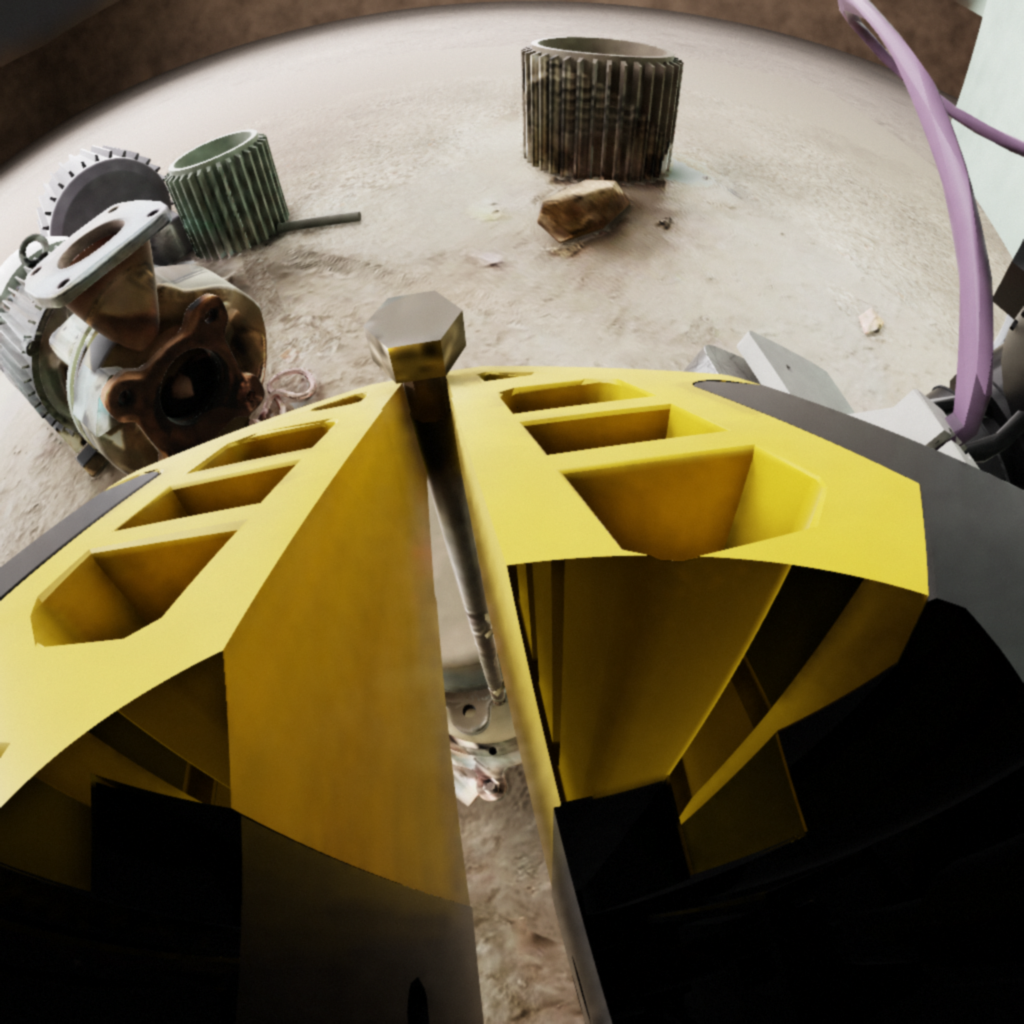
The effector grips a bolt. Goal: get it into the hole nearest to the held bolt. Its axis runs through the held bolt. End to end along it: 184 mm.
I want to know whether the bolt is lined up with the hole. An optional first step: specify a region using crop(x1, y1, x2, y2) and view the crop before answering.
crop(460, 650, 600, 790)
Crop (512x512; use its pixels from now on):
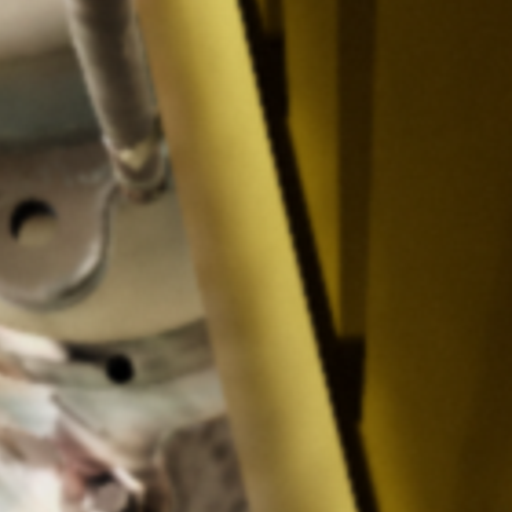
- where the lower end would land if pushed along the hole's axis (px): (149, 205)
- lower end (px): (143, 182)
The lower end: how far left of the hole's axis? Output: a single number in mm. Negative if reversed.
-14
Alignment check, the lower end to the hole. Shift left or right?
left
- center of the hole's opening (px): (34, 223)
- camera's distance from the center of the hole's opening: 23.7 cm
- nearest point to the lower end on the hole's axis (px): (20, 201)
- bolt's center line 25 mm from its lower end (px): (130, 132)
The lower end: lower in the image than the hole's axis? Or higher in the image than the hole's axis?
higher
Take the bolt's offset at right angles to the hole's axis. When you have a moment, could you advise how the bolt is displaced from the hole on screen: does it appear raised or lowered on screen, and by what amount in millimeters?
Raised, 2 mm
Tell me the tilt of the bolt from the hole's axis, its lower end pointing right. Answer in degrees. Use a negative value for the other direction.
0
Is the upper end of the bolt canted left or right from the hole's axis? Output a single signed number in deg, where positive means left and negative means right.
0
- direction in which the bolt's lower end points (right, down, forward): [0.03, 0.53, 0.85]
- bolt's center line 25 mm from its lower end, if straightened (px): (131, 135)
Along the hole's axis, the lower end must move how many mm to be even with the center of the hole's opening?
Can't tell exactly from nearly end-on: probably 0 to 25 mm. A look from the side would settle it.
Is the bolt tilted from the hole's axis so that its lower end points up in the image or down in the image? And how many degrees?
1° down
